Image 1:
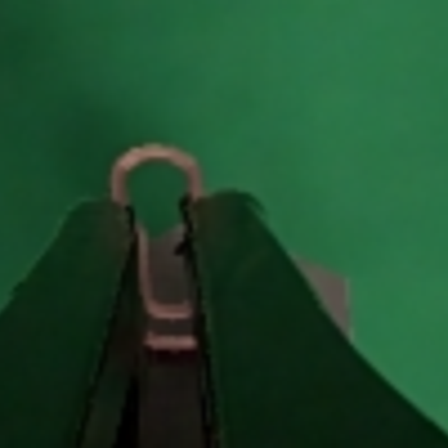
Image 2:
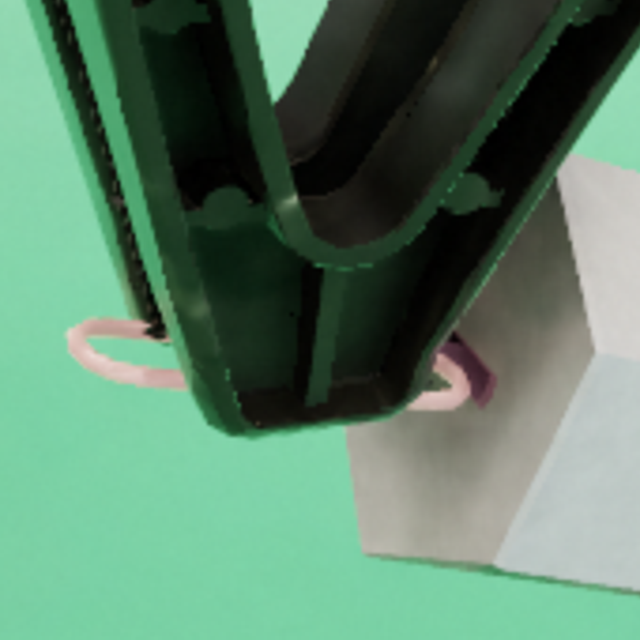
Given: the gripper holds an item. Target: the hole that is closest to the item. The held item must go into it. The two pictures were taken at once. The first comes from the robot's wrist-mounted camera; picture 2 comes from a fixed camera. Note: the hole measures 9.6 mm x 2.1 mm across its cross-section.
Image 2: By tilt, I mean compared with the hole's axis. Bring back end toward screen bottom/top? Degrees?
Toward screen top, 5°
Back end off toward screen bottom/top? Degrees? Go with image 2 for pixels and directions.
Toward screen bottom, 5°
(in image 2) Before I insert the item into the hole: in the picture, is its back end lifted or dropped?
Dropped
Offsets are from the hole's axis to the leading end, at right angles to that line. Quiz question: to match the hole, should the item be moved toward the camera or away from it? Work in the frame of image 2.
Away from it
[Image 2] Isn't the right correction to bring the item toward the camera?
No
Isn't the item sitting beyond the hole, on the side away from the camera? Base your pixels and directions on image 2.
No
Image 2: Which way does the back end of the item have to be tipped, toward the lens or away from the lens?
Toward the lens
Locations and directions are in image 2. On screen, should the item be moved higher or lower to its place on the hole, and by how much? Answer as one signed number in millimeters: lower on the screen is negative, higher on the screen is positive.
+1 mm
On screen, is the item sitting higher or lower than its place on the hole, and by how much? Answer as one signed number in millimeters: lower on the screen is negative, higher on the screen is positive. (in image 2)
-1 mm
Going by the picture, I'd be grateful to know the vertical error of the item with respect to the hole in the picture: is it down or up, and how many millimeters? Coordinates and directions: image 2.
Down, 1 mm
